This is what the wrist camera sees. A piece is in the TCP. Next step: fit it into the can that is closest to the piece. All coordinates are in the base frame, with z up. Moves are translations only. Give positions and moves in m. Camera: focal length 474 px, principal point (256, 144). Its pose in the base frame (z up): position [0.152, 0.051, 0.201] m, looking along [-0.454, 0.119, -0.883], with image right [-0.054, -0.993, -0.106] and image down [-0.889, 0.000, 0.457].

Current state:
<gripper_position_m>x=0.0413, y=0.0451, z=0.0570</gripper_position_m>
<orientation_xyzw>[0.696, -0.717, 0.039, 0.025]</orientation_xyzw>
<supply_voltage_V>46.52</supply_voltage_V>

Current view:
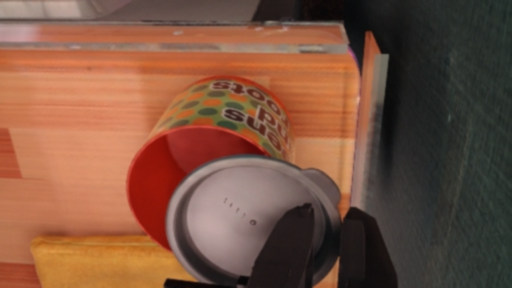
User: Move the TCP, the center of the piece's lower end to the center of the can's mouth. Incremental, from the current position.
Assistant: x=0.0097, y=0.0176, z=-0.0014
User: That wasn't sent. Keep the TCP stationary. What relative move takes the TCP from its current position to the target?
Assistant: x=0.0000, y=0.0000, z=0.0000
